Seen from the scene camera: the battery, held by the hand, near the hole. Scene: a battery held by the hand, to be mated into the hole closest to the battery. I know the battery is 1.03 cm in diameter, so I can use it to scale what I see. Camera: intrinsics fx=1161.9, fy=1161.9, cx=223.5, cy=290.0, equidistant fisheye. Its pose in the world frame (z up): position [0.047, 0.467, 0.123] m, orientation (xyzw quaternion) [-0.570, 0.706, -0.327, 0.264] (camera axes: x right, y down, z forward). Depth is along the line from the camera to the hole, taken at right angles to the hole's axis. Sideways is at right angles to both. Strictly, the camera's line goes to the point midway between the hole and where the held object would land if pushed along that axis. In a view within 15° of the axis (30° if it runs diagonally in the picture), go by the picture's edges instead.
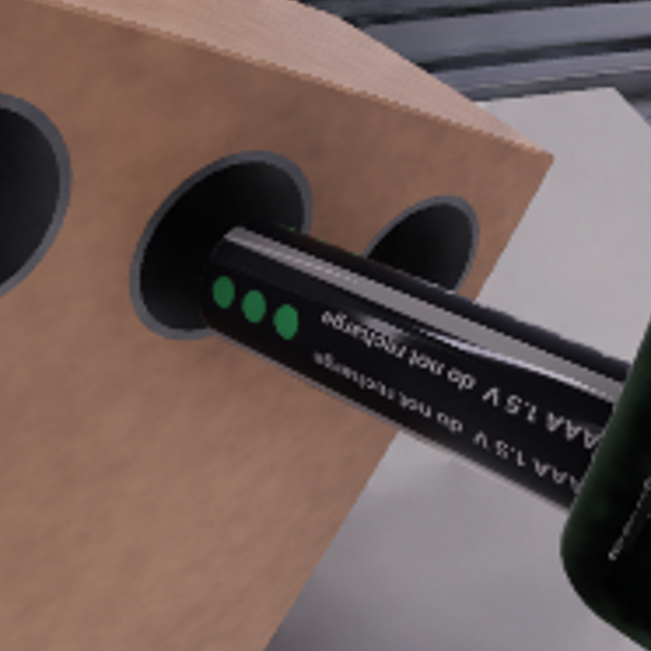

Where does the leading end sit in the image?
(244, 279)
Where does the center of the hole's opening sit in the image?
(224, 249)
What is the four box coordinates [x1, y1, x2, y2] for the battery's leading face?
[194, 217, 291, 339]
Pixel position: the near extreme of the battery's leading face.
(208, 248)
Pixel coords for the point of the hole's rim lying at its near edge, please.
(174, 202)
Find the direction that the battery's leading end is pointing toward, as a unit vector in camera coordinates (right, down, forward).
[-0.64, -0.30, 0.71]
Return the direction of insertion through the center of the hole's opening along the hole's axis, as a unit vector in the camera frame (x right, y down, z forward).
[-0.56, -0.54, 0.63]
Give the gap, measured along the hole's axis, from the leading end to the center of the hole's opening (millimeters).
4 mm
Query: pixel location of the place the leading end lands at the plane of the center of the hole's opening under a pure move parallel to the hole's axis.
(220, 256)
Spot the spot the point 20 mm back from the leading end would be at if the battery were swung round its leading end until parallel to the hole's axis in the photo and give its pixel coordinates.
(406, 431)
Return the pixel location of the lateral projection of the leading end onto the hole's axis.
(249, 271)
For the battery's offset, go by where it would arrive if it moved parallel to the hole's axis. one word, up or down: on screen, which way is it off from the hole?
down
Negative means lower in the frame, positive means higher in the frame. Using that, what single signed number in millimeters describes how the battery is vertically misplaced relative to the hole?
-1 mm
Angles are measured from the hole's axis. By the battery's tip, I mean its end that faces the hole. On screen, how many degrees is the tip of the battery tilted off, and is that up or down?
13.5°, down
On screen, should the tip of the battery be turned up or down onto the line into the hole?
up
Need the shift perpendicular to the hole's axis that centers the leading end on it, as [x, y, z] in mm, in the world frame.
[0.2, -0.4, 0.5]
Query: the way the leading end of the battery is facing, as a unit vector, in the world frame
[0.85, 0.47, -0.23]
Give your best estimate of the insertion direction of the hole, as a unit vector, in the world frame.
[0.93, 0.37, 0.00]
